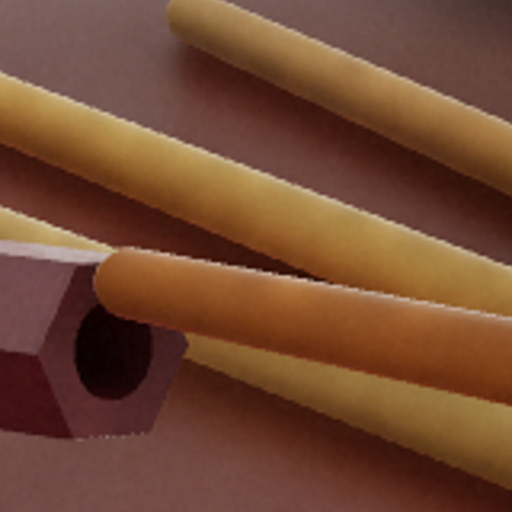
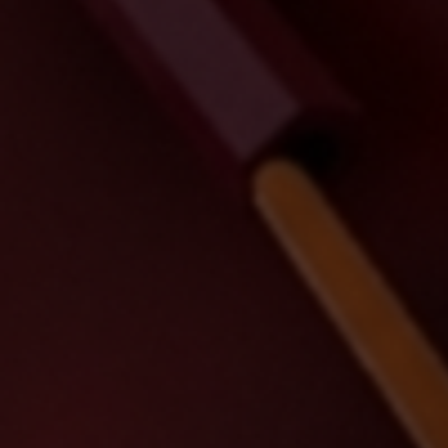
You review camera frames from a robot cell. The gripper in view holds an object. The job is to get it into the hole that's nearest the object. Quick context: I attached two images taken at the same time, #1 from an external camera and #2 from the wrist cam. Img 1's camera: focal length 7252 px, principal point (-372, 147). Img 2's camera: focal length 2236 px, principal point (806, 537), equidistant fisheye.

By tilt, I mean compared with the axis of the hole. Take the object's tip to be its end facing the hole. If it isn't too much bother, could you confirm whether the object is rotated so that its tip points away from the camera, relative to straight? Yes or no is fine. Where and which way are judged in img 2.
No
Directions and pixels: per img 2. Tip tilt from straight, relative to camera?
2.9° toward the camera.
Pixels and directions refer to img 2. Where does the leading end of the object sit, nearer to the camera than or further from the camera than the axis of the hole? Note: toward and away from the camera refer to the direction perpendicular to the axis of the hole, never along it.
nearer
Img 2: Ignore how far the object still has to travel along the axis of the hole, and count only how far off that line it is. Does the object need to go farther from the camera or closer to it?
Farther from the camera, by 4.3 mm.
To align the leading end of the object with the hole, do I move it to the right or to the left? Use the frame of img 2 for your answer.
right
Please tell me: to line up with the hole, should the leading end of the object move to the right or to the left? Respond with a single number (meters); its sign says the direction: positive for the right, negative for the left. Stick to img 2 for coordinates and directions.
0.0026
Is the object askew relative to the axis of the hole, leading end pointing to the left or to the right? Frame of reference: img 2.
right
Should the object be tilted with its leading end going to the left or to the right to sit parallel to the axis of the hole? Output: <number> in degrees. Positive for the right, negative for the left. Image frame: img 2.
-3.3
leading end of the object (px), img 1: (112, 279)
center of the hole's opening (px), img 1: (113, 349)
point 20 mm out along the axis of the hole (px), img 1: (338, 379)
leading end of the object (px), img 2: (271, 173)
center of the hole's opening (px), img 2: (303, 161)
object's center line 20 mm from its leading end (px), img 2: (395, 352)
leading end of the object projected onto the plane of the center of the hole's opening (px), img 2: (258, 157)
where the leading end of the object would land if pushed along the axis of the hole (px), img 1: (89, 276)
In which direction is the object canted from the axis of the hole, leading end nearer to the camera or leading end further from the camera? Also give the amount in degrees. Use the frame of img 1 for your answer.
further, 3.2 degrees
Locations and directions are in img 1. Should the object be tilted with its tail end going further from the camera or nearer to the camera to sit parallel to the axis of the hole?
further
